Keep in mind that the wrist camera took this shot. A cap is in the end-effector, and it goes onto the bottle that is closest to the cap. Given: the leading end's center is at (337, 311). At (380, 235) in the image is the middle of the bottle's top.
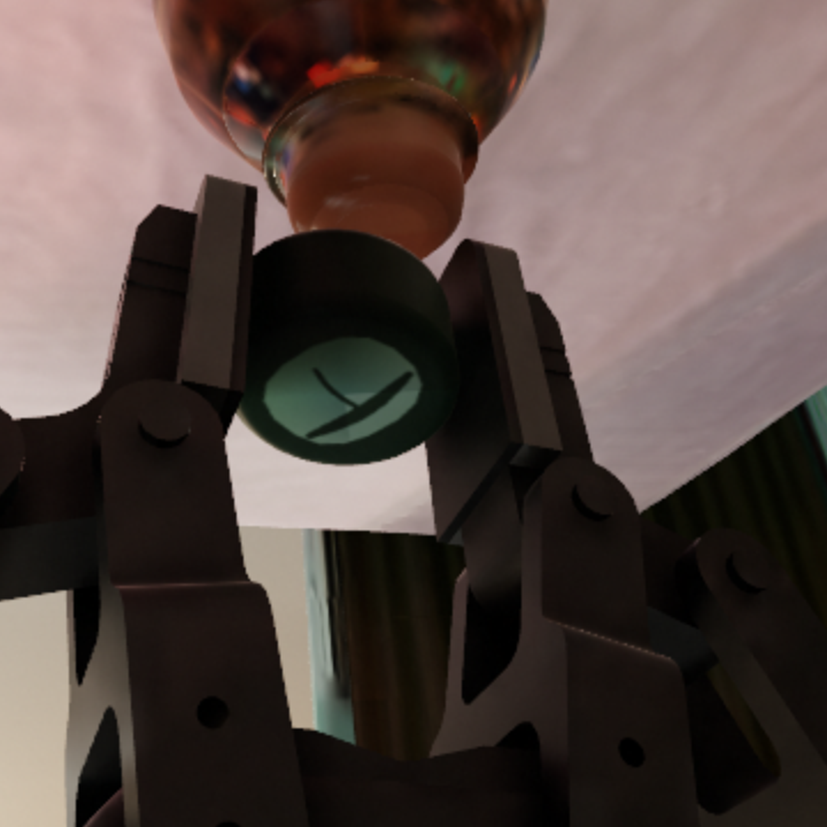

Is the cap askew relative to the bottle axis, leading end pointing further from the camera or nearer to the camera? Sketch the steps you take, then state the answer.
If it were straight, the cap would be seen about 56° from end-on
It's seen about 41° from end-on
Its back end leans 56 - 41 = 15° nearer to the camera, so its leading end points further from the camera
=> further
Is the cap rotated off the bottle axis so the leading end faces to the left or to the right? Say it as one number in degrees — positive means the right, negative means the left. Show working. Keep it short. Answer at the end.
Leading end at (337, 311)
10 mm back along its center line: (340, 362)
If it were straight, that would be at (343, 373)
The difference has a component of 1.6 px to the left
At about 7.65 px/mm, that's 1.6 / 7.65 = 0.2 mm
Its back end leans asin(0.2 / 10) = 1° that way, so its leading end points to the right
=> 1
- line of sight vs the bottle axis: 52 degrees
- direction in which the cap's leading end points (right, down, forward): [-0.06, -0.68, 0.73]
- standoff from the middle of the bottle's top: 12.2 mm
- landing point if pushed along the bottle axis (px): (329, 241)
